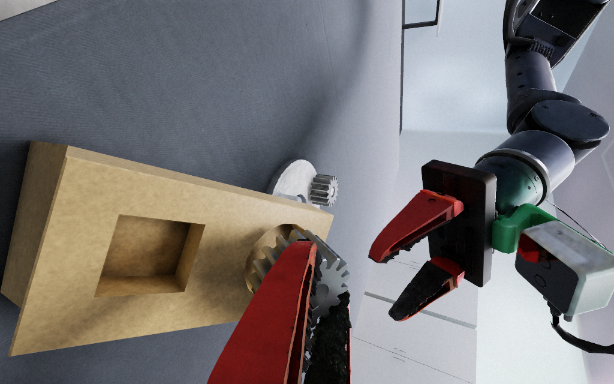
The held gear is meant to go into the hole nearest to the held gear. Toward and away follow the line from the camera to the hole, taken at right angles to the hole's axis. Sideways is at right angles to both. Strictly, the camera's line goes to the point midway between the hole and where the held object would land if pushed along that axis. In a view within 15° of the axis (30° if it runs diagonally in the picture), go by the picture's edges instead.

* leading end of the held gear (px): (287, 264)
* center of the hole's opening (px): (280, 260)
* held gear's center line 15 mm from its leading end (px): (302, 283)
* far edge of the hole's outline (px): (300, 276)
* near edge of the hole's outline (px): (256, 242)
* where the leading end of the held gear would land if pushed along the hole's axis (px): (277, 256)
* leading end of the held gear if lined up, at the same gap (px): (290, 268)
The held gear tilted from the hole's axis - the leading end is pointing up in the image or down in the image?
up
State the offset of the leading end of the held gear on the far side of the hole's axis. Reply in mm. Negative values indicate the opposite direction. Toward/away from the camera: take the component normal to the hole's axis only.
-4.1
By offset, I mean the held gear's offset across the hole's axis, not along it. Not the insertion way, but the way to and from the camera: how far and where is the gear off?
4.1 mm too close to the camera
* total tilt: 11°
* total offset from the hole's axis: 4.2 mm
